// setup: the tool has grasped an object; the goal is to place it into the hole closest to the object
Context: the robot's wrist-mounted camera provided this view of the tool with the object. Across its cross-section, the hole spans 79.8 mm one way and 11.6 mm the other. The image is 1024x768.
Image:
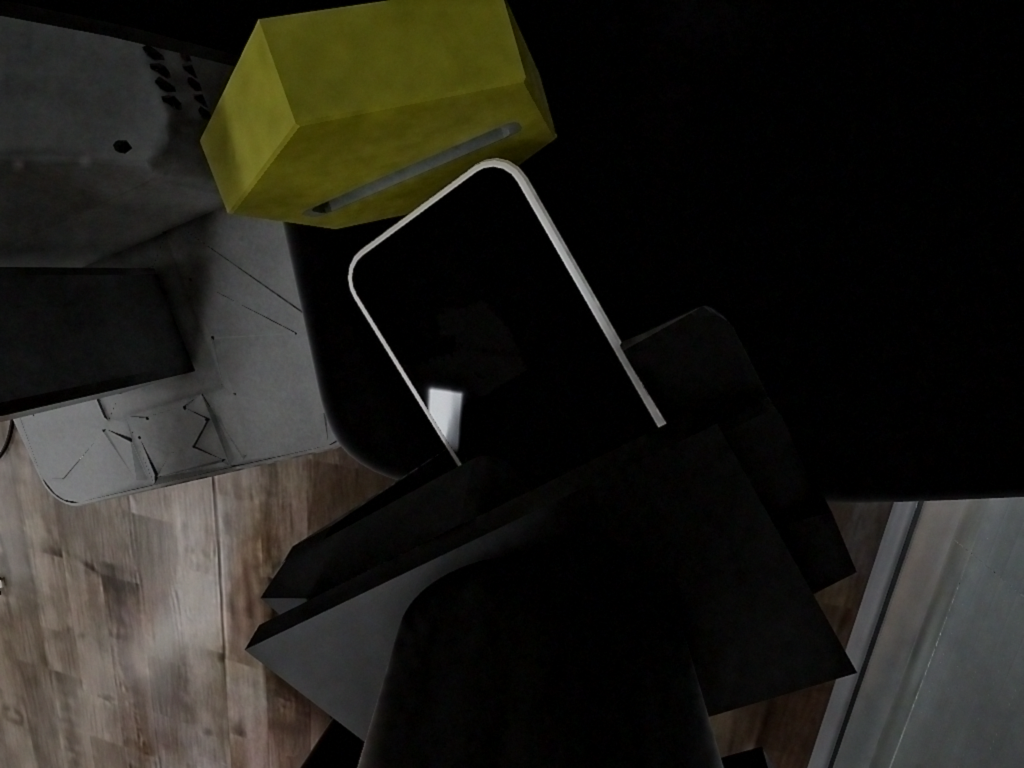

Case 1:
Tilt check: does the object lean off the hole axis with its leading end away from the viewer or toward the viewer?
away
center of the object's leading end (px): [418, 209]
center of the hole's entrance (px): [406, 173]
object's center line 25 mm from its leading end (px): [453, 269]
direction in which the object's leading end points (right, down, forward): [-0.51, -0.86, -0.08]
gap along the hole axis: 13.0 mm
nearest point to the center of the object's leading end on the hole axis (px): [418, 209]
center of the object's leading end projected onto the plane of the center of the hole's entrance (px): [406, 174]
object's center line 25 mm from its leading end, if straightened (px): [439, 276]
